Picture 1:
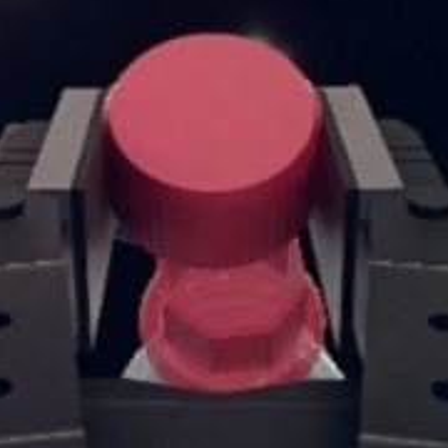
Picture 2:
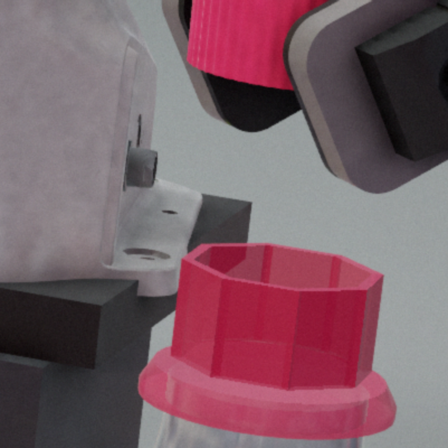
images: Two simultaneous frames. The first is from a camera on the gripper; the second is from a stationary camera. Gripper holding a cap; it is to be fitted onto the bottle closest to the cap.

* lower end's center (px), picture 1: (211,178)
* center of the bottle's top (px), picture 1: (230,270)
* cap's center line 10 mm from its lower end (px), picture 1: (211,135)
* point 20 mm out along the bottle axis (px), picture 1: (229,200)
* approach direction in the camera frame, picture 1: [0.07, 0.64, 0.77]
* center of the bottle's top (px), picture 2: (283,266)
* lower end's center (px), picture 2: (312,71)
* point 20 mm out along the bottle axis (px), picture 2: (302,106)
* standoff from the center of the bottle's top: 24.8 mm
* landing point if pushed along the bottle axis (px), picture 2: (287,271)
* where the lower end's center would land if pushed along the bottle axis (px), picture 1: (215,267)

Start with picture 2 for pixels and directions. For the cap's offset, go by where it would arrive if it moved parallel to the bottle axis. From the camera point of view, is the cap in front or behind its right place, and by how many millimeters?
In front, 2.4 mm

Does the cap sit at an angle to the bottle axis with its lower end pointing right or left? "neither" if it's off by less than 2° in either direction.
neither

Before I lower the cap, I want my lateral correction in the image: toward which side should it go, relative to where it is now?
The left.

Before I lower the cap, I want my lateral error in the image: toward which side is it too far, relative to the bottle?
The right.
